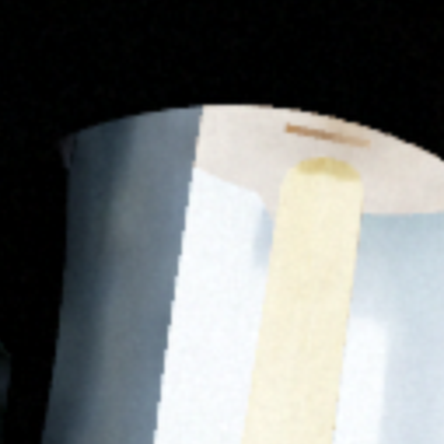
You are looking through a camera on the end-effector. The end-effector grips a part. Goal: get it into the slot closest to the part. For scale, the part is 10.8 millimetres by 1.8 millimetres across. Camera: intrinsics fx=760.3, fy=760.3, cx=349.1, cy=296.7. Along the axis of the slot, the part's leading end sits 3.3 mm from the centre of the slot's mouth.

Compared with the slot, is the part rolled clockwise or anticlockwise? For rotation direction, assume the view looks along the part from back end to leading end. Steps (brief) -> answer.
Across its leading end, its midline runs from [298, 158] to [356, 161]
Matched to the slot, that would run from [298, 154] to [356, 165]
So it's rolled about 15° anticlockwise
Answer: anticlockwise

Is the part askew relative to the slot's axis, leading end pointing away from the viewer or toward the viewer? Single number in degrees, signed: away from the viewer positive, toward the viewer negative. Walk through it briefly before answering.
If it were straight, the part would be seen about 66° from end-on
It's seen about 64° from end-on
Its back end leans 66 - 64 = 2° toward the viewer, so its leading end points away from the viewer
Answer: 2

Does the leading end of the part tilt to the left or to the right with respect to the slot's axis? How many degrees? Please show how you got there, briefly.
Leading end at [327, 159]
30 mm back along its center line: [295, 383]
If it were straight, that would be at [290, 383]
The difference has a component of 5.4 px to the right
At about 8.19 px/mm, that's 5.4 / 8.19 = 0.7 mm
Its back end leans asin(0.7 / 30) = 1° that way, so its leading end points to the left
Answer: left, 1°

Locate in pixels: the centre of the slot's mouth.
[328, 136]

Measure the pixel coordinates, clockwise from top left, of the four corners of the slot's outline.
[285, 123], [373, 140], [369, 149], [284, 132]

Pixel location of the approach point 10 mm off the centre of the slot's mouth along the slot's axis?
[316, 206]

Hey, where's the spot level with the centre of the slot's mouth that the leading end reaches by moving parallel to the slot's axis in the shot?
[331, 137]
